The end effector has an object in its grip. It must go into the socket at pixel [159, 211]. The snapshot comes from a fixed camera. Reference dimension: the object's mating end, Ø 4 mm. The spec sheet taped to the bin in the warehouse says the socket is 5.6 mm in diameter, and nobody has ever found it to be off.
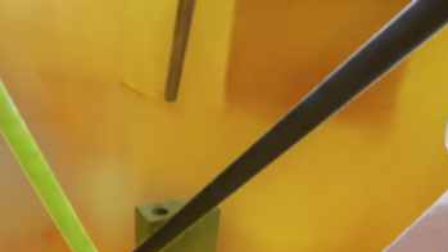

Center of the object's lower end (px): (169,102)
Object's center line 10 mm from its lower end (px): (176,60)
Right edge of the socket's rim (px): (168,211)
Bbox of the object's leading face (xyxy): [162, 101, 176, 104]
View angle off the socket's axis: 66°
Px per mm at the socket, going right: 3.2
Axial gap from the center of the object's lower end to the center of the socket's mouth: 33 mm
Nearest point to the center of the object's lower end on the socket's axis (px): (162,102)
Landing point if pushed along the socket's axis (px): (165,220)
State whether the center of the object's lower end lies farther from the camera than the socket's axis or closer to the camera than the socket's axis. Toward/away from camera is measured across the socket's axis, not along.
Closer
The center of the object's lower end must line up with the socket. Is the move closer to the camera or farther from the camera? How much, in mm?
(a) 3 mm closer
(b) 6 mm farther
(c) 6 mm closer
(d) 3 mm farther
b
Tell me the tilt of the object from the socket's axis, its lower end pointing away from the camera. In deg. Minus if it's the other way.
+10
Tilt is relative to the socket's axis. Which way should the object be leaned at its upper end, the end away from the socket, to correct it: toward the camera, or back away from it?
Back away from it
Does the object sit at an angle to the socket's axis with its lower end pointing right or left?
Left
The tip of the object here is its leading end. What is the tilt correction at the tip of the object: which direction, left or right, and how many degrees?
Right, 8°
